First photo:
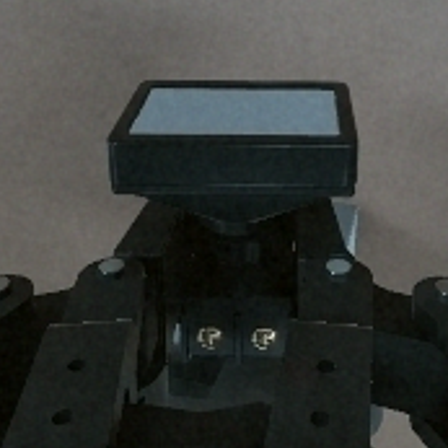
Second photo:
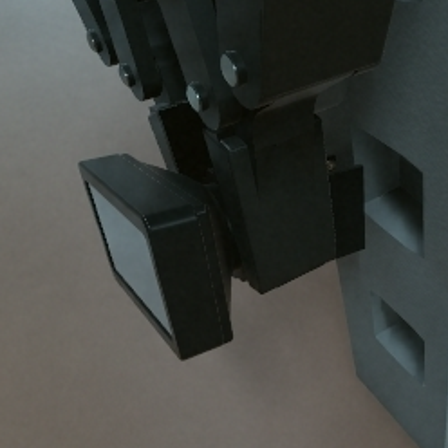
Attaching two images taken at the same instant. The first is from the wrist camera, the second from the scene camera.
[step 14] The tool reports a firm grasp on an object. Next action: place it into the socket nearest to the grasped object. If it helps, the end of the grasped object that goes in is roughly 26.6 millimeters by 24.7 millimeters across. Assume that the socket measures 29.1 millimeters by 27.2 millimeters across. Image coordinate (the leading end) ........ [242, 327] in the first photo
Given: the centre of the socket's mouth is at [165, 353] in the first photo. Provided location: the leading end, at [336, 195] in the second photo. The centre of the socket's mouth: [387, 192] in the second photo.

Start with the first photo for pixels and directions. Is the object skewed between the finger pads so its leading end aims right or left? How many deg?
0°
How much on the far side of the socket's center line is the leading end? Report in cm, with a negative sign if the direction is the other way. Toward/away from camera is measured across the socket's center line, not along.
0.25
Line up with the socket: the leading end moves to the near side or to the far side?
near side
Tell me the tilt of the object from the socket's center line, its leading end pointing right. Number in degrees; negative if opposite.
6
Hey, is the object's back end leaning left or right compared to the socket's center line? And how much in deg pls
left, 6°
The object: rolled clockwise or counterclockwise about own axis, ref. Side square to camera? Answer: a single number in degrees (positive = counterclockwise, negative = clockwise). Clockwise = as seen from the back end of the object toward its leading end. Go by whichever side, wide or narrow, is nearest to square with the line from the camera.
-6
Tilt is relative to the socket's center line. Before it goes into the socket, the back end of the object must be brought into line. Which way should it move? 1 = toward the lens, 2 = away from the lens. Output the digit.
2
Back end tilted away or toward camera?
toward
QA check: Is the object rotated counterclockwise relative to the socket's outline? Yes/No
Yes
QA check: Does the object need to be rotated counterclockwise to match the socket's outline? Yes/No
No
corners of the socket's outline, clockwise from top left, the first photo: [132, 314], [238, 334], [205, 402], [81, 375]
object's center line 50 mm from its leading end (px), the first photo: [239, 144]
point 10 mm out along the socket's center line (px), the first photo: [168, 313]
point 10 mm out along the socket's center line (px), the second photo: [354, 208]
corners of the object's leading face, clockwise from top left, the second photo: [307, 144], [364, 164], [365, 249], [313, 221]
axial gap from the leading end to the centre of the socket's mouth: 0.57 cm
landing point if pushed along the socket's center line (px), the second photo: [353, 187]
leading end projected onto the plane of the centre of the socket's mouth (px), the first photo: [240, 350]
